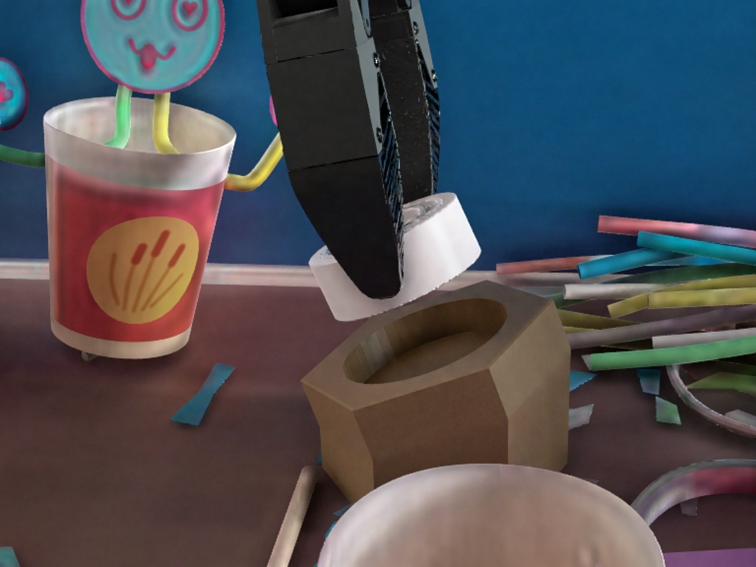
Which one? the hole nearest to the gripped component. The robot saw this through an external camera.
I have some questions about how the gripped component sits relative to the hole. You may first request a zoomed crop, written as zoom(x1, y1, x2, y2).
zoom(280, 250, 560, 530)
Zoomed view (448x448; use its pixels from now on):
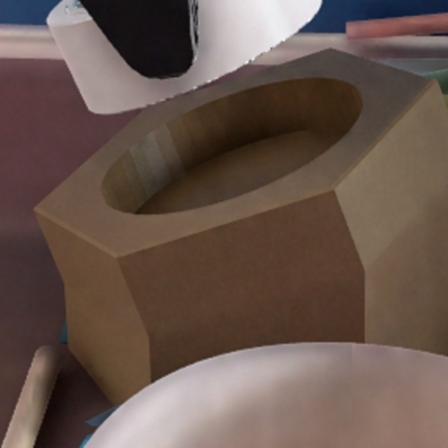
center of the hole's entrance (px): [230, 143]
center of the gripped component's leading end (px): [204, 54]
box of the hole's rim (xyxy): [100, 77, 363, 214]
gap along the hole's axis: 21.0 mm
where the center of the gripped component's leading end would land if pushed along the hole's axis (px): [240, 145]

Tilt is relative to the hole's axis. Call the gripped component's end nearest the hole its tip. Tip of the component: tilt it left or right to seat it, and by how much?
Left by 4°

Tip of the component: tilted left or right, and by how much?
Right by 4°

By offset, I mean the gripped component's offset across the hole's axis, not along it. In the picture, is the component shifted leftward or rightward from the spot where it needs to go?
It's shifted rightward.

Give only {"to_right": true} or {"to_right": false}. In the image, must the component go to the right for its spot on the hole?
{"to_right": false}

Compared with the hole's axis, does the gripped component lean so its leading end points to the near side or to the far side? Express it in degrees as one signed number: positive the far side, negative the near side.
-6

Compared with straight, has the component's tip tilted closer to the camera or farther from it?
Closer to the camera.
